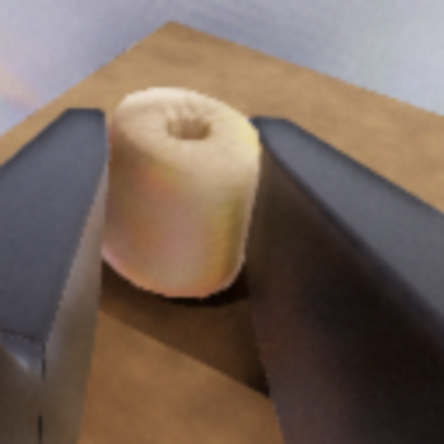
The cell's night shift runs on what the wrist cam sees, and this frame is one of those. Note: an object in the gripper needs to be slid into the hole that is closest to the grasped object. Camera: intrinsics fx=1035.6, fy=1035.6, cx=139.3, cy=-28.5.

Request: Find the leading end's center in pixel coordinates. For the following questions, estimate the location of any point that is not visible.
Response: [166, 246]

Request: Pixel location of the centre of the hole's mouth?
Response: [181, 263]

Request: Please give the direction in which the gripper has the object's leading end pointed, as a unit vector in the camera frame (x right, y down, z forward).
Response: [-0.08, 0.76, 0.64]

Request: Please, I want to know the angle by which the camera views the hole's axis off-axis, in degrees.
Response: 51

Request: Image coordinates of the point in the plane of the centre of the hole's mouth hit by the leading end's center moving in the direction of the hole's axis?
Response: [162, 278]

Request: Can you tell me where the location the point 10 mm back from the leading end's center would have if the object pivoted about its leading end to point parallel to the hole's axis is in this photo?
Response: [175, 170]

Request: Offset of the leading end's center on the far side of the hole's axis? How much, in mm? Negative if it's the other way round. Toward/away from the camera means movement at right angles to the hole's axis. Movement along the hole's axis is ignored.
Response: -3

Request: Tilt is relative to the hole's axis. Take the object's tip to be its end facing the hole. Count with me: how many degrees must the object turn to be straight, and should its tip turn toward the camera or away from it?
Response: 16 degrees, toward the camera.

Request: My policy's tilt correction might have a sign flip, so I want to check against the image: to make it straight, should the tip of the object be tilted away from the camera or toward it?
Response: The tip should be tilted toward the camera.
